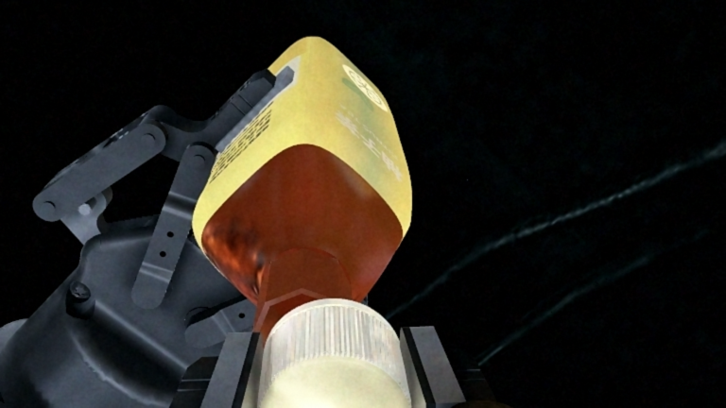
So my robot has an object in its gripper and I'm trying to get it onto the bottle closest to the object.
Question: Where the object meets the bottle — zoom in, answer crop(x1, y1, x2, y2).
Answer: crop(180, 108, 480, 408)
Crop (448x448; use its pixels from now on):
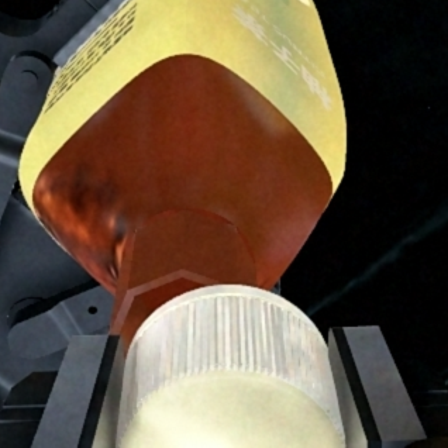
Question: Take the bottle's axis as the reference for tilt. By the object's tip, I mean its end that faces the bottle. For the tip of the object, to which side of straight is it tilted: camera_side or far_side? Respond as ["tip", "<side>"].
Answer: ["tip", "far_side"]
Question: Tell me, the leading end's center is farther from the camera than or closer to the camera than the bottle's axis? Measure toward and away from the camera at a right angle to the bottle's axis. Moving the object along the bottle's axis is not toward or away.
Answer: Closer
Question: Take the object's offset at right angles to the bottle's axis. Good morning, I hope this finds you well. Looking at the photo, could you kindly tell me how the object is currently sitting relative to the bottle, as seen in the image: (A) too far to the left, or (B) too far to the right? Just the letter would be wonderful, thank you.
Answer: B
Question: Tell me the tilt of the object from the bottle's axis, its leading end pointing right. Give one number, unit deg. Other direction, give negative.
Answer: 0
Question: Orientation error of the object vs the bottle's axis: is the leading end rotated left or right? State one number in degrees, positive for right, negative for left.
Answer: 0
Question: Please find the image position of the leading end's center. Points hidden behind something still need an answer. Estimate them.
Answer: [230, 377]
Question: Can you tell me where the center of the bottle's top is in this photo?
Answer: [185, 335]
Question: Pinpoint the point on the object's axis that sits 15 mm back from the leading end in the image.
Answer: [231, 432]
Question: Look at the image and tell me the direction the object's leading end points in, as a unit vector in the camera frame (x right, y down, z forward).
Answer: [-0.05, -0.28, 0.96]
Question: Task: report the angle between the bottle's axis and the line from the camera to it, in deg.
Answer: 33°
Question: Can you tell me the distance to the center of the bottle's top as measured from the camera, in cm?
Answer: 18.1 cm
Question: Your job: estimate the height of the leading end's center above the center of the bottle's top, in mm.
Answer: 17 mm
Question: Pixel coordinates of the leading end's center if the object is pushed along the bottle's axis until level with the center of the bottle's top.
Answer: [228, 315]
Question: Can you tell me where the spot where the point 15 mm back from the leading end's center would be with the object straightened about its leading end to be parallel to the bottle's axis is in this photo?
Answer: [232, 443]
